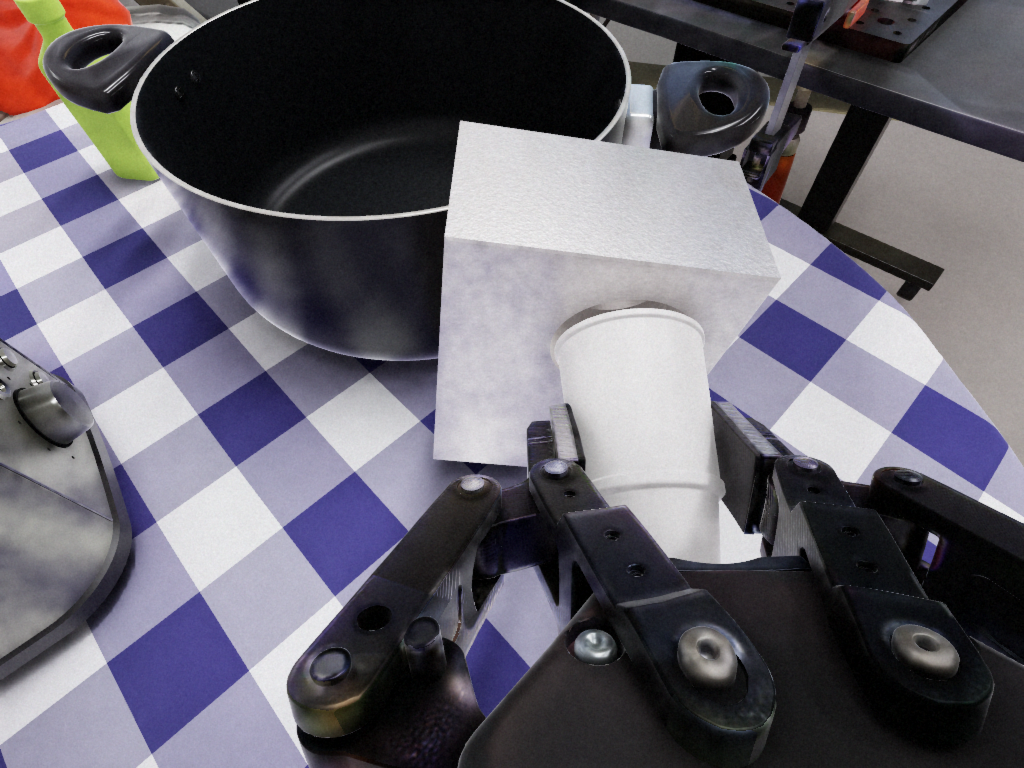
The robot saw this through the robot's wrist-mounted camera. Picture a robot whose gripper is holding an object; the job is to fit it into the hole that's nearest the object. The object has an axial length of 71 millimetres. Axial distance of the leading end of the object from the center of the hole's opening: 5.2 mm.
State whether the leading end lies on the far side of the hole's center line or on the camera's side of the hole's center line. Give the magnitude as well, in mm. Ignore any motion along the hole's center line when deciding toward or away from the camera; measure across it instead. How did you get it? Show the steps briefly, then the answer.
Leading end at (627,345), hole at (623,348)
Gap along the axis ≈ 5.2 mm
Pushed straight in, it lands at (626,333)
Its miss has a component of 14.5 px towards the camera
Scale that way ≈ 1.91 px/mm
Offset = 14.5 / 1.91 = 7.6 mm
Final answer: 7.6 mm to the camera's side
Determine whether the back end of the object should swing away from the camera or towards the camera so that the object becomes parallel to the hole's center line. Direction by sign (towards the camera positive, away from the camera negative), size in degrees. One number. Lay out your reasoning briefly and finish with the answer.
If it were straight, the object would be seen about 52° from end-on
It's seen about 62° from end-on
Its back end leans 62 - 52 = 10° away from the camera, so its leading end points towards the camera
Final answer: +10
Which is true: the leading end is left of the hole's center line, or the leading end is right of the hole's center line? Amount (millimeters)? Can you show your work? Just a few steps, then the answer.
Leading end at (627,345), hole at (623,348)
Gap along the axis ≈ 5.2 mm
Pushed straight in, it lands at (626,333)
Its miss has a component of 4.8 px right
Scale that way ≈ 3.14 px/mm
Offset = 4.8 / 3.14 = 1.5 mm
Final answer: 1.5 mm right
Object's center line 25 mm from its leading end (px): (637,420)
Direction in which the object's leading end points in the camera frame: [-0.02, -0.91, 0.42]
